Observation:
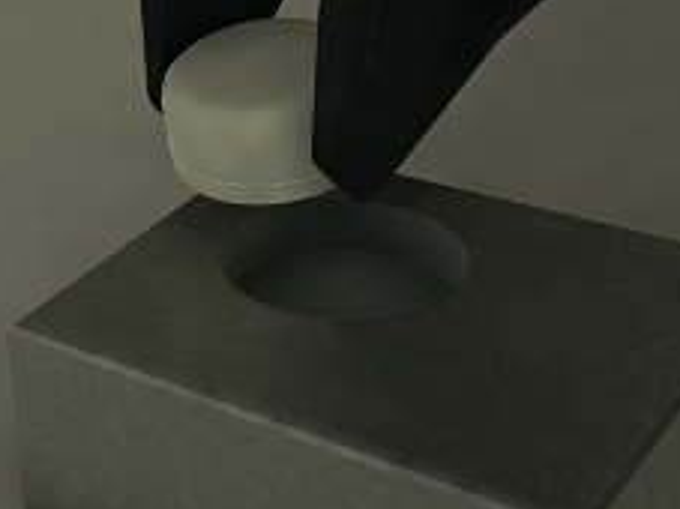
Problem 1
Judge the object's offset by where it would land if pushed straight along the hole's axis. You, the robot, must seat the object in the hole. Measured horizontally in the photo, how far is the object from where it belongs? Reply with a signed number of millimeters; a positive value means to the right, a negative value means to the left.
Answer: -7.8 mm
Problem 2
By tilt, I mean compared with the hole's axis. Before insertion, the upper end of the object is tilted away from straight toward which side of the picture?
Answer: Left
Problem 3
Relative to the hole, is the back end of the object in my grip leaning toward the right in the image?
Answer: No
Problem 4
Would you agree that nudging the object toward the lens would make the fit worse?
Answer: No
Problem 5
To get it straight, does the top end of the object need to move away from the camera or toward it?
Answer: Away
